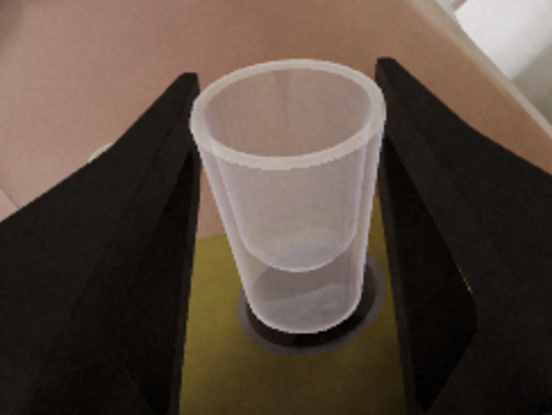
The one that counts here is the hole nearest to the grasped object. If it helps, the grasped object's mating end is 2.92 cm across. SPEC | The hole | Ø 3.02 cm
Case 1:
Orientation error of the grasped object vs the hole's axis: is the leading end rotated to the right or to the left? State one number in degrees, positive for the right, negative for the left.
-11
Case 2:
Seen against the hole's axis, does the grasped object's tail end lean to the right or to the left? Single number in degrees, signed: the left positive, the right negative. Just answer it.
-11
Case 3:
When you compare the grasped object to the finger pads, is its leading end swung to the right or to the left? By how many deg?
Right, 4°
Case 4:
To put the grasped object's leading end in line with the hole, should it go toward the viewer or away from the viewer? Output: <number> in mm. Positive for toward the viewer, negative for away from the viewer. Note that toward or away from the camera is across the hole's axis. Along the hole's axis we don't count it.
-3.5
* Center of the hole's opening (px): (310, 295)
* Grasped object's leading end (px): (304, 292)
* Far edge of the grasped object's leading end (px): (289, 256)
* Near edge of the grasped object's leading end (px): (322, 333)
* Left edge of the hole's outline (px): (247, 318)
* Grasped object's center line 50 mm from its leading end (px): (287, 108)
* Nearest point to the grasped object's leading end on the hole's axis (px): (304, 280)
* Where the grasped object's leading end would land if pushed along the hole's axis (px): (310, 307)
